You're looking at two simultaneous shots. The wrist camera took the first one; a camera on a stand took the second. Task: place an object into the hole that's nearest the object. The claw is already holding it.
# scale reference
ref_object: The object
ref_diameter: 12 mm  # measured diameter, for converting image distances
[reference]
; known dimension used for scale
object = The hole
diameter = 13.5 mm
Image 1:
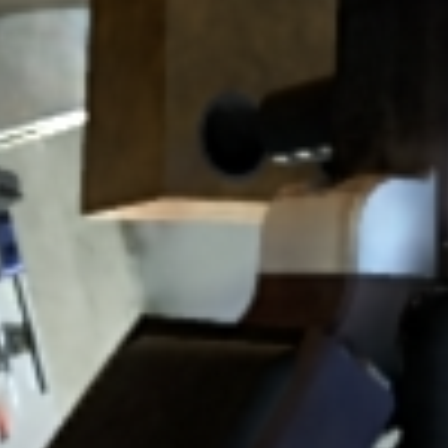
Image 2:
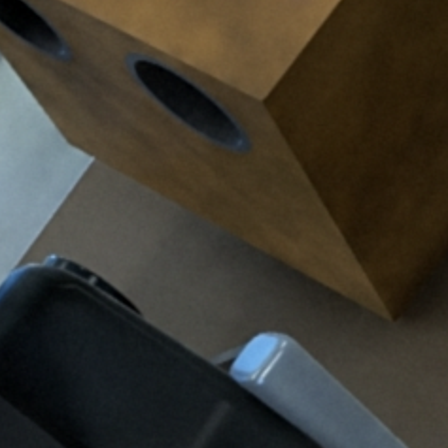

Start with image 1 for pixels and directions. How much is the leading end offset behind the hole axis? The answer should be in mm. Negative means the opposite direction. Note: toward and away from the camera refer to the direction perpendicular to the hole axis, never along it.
-7.6
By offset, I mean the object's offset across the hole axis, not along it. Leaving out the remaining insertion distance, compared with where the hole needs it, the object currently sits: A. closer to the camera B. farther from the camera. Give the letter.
A
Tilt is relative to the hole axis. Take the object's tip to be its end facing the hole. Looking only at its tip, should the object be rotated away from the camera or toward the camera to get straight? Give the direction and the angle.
Toward the camera, 4°
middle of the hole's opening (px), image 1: (235, 136)
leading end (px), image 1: (286, 125)
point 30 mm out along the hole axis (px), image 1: (356, 104)
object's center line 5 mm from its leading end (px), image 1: (306, 120)
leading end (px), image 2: (98, 292)
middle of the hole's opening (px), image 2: (187, 103)
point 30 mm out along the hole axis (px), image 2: (6, 337)
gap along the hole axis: 22.0 mm
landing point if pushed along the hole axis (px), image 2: (233, 117)
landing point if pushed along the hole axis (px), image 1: (201, 147)
